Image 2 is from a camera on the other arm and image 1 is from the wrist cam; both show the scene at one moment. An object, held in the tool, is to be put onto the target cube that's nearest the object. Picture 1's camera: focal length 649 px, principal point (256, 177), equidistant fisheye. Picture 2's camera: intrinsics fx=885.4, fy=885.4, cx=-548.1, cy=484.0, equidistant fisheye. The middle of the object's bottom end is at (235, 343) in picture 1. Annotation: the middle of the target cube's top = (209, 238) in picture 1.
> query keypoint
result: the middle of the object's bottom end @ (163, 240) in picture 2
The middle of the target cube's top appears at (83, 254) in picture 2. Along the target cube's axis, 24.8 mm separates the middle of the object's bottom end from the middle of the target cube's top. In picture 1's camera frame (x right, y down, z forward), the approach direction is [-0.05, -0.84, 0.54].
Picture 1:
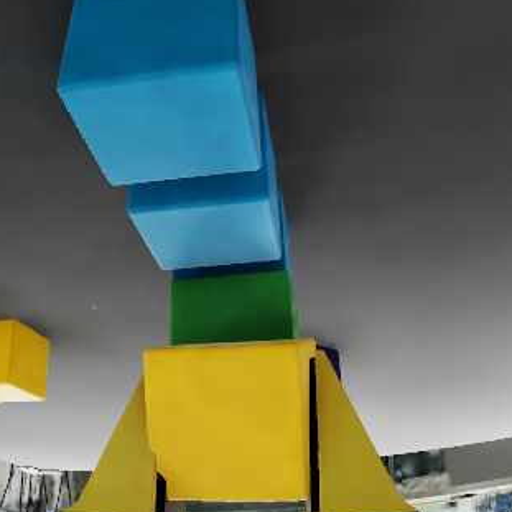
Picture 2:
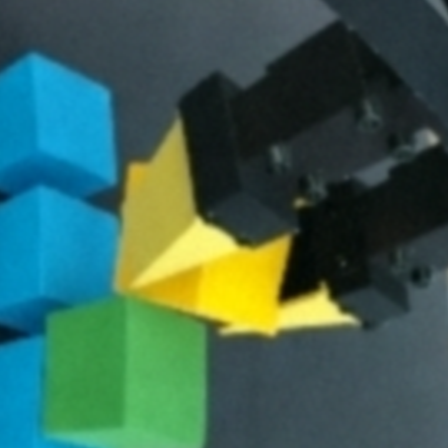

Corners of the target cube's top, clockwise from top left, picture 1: (124, 211), (269, 197), (283, 260), (160, 271)
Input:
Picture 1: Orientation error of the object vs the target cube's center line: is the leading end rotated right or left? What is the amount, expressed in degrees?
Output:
1° left
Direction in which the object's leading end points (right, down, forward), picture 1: [-0.06, -0.97, 0.23]
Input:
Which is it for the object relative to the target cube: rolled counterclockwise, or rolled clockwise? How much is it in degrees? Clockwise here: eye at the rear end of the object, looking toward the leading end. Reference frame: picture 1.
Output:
5° counterclockwise
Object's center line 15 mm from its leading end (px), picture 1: (239, 415)
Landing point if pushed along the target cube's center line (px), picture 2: (96, 261)
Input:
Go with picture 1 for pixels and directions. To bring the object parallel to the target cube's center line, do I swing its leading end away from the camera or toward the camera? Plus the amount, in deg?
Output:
19° away
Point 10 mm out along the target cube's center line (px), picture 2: (109, 245)
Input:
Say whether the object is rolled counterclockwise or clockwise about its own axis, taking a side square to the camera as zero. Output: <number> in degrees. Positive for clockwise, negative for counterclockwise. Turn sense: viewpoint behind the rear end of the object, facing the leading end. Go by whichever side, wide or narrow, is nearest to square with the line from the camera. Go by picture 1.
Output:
-13
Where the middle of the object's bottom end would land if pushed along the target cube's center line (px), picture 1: (232, 237)
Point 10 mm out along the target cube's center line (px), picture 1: (210, 279)
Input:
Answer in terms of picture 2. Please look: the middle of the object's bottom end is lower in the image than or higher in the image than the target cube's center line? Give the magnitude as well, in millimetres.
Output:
2.8 mm lower
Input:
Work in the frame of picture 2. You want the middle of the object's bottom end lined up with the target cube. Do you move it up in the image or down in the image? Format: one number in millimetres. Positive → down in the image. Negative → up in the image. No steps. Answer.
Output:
-2.8
